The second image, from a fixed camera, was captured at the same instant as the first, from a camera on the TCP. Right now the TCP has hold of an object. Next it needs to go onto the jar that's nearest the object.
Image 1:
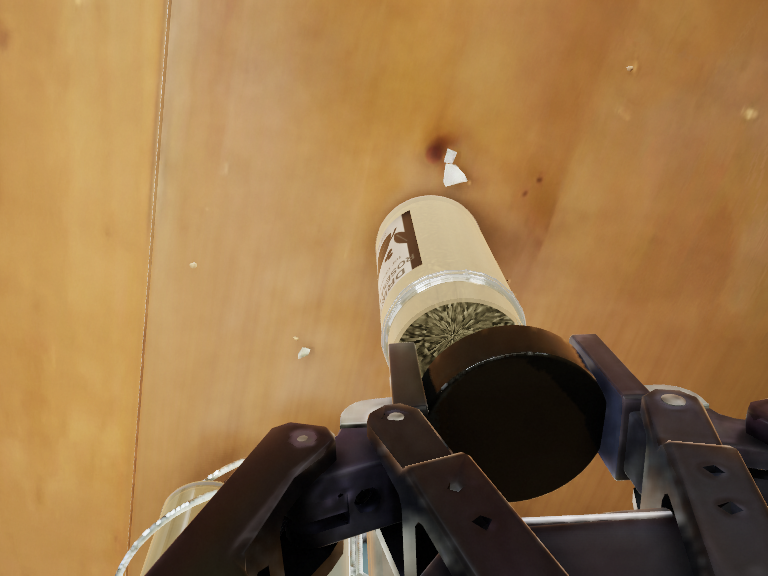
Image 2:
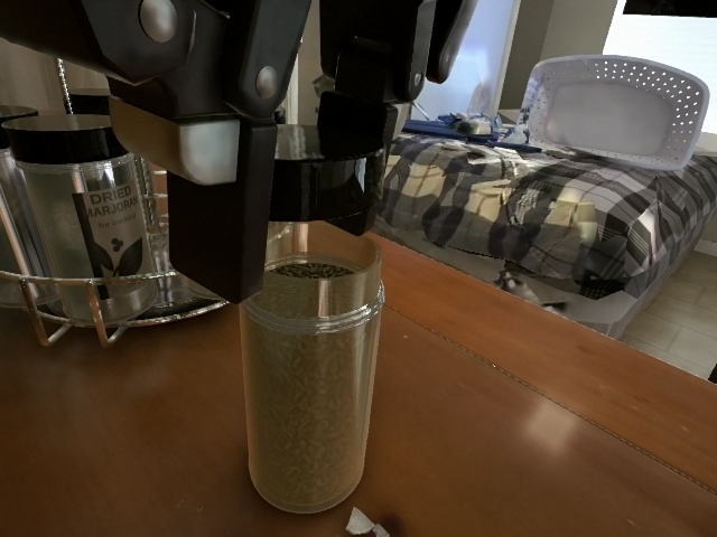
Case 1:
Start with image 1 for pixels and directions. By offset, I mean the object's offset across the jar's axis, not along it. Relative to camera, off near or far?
Far
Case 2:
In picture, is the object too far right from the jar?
Yes
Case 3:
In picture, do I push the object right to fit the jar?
No
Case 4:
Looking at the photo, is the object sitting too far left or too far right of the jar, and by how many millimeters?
Too far right, 7.5 mm
